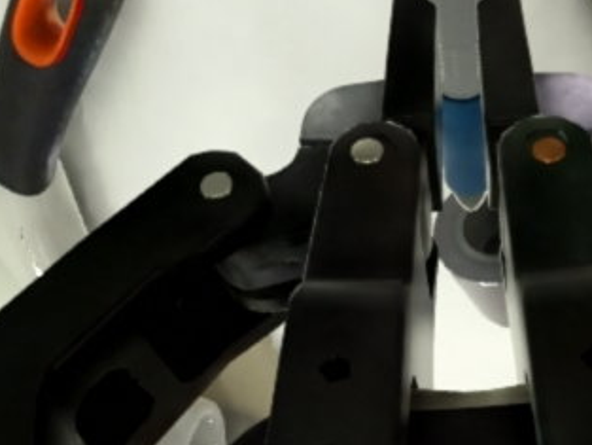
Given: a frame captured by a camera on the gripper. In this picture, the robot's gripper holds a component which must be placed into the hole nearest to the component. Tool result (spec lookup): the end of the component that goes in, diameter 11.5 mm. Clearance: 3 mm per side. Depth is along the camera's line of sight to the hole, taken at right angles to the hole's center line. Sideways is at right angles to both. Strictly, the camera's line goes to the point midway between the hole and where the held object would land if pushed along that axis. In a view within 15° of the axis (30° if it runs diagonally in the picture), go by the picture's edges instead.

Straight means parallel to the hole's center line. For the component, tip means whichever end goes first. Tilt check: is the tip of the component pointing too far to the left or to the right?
left

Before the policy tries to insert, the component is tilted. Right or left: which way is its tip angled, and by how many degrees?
Left, 11 degrees

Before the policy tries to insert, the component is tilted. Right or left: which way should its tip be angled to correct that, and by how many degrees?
Right, 11 degrees

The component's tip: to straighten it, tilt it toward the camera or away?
Toward, by 10°.

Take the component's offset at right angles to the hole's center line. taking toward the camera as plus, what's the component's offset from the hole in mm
-3.7 mm

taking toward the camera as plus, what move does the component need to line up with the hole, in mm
+3.7 mm

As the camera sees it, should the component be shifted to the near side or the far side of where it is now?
the near side

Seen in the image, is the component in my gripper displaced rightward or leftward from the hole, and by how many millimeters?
Leftward, 2.9 mm
